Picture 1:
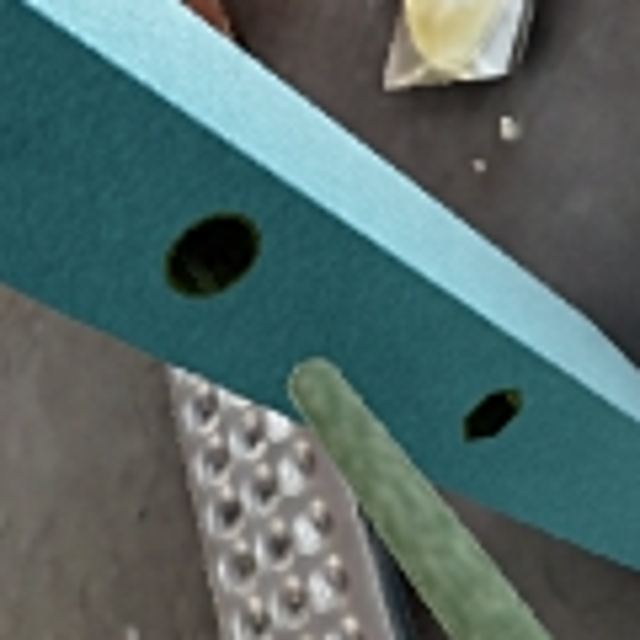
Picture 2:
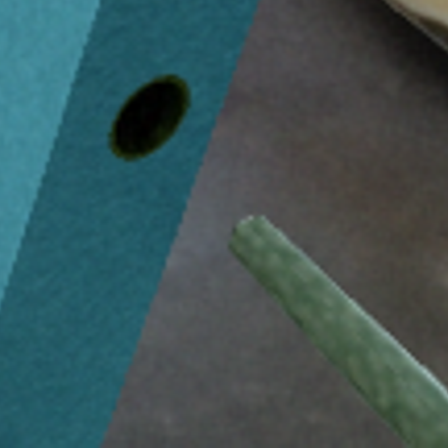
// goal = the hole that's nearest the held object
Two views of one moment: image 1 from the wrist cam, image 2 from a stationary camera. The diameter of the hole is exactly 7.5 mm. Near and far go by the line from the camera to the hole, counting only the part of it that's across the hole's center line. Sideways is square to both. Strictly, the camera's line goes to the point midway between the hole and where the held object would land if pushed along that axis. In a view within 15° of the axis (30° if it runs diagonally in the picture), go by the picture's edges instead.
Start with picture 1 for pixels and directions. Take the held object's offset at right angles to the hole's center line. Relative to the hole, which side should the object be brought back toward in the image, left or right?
Left
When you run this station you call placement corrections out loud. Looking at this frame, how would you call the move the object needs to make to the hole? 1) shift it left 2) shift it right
1
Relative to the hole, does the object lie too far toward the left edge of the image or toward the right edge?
It lies too far toward the right edge.
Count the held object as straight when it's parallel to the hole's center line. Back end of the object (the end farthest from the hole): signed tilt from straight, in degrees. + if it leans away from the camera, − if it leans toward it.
2.8°
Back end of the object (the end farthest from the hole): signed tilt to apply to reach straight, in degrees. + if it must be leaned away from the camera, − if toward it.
-2.8°
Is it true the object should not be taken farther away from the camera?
Yes
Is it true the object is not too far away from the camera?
No
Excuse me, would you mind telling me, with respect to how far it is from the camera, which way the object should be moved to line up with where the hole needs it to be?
Nearer the camera
